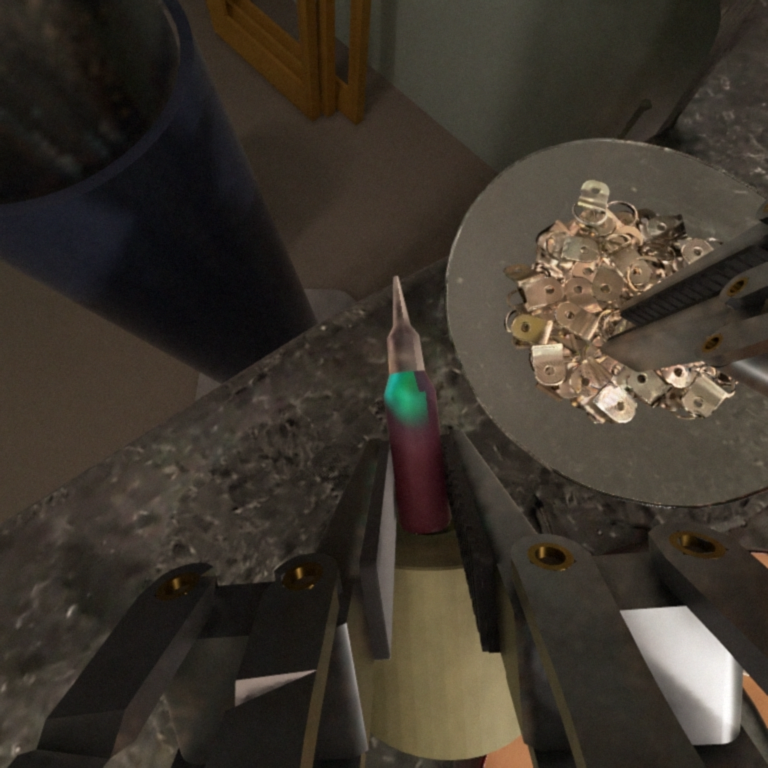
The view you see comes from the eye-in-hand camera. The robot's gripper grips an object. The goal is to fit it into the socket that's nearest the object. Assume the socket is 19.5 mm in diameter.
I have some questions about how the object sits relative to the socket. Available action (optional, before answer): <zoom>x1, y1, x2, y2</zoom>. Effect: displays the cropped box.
<zoom>290, 330, 590, 630</zoom>
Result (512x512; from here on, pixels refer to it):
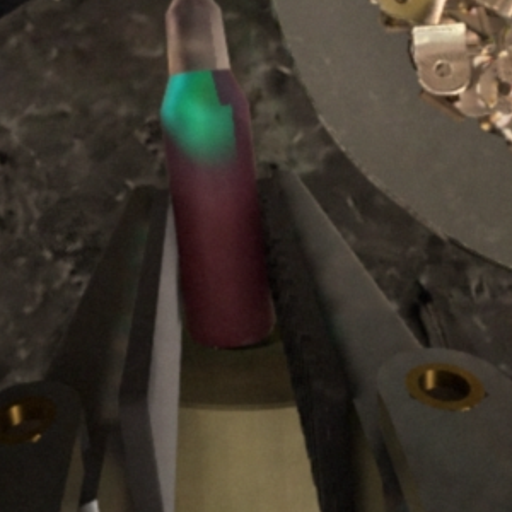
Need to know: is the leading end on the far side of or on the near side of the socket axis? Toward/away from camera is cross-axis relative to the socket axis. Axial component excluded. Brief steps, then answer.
Leading end at (230, 332), socket at (238, 332)
Gap along the axis ≈ 3.2 mm
Pushed straight in, it lands at (231, 348)
Its miss has a component of 16.0 px to the near side
Scale that way ≈ 1.82 px/mm
Offset = 16.0 / 1.82 = 8.8 mm
=> near side
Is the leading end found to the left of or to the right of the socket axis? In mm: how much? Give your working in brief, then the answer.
Leading end at (230, 332), socket at (238, 332)
Gap along the axis ≈ 3.2 mm
Pushed straight in, it lands at (231, 348)
Its miss has a component of 7.6 px left
Scale that way ≈ 4.98 px/mm
Offset = 7.6 / 4.98 = 1.5 mm
=> 1.5 mm left
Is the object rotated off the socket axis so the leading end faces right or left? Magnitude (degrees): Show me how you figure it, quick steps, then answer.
Leading end at (230, 332)
50 mm back along its center line: (200, 78)
If it were straight, that would be at (214, 76)
The difference has a component of 13.9 px left
At about 5.07 px/mm, that's 13.9 / 5.07 = 2.7 mm
Its tail end leans asin(2.7 / 50) = 3° that way, so its leading end points right
=> 3° right
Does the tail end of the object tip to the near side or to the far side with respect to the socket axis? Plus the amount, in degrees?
0°
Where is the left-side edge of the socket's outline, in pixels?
(191, 333)
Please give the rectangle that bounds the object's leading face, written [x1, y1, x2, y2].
[187, 317, 275, 348]
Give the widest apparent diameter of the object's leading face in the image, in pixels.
88
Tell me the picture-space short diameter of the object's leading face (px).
30
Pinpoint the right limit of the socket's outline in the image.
(286, 330)
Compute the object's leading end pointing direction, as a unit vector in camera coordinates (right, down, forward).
[0.12, 0.99, -0.04]
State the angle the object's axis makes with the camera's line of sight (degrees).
71
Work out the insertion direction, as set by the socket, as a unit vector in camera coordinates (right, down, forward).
[0.06, 1.00, -0.03]
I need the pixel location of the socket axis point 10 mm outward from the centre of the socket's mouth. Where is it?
(235, 284)
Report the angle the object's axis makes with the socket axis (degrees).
3
